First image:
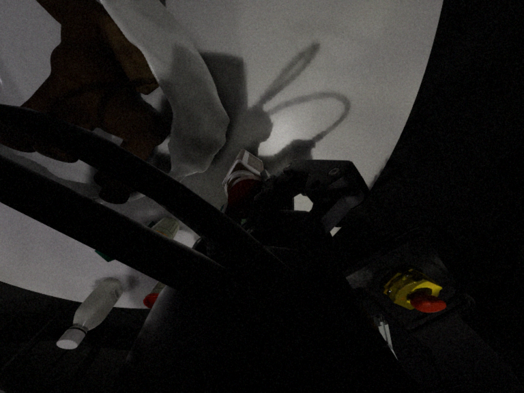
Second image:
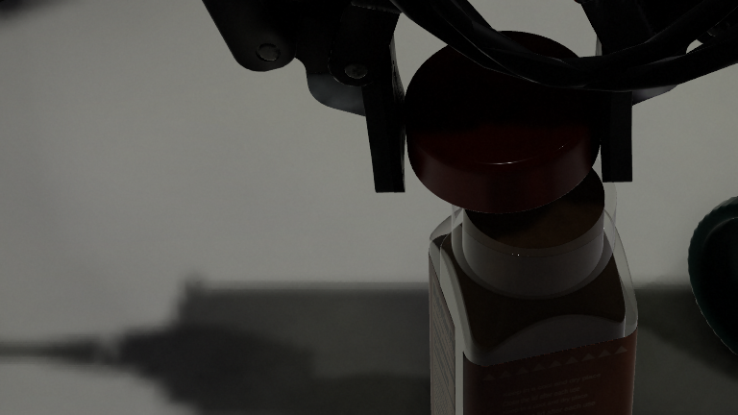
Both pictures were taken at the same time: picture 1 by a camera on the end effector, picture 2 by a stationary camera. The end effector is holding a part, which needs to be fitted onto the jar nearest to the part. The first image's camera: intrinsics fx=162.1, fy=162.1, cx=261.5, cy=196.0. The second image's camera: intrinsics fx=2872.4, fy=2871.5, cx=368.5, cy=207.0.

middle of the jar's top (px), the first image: [241, 190]
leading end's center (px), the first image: [250, 195]
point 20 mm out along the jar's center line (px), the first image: [240, 198]
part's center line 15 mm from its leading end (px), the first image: [249, 200]
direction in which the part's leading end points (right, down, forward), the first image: [-0.05, -0.38, 0.92]
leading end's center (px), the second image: [503, 141]
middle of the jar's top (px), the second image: [534, 195]
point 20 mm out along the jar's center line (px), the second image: [535, 135]
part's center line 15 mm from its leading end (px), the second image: [500, 97]
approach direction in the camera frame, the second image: [0.03, 0.68, 0.73]
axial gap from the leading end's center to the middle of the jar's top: 10.7 mm
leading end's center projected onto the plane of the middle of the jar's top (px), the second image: [503, 173]
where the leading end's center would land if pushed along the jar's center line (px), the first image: [250, 191]
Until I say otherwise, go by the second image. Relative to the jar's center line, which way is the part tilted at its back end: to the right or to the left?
left
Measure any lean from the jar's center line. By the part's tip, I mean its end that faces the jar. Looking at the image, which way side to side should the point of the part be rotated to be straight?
Left
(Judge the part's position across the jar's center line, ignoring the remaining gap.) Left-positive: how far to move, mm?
-7.1 mm
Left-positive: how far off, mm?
7.1 mm
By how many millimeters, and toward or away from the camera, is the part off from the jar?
6.9 mm away from the camera.
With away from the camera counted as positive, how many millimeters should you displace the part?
-6.9 mm
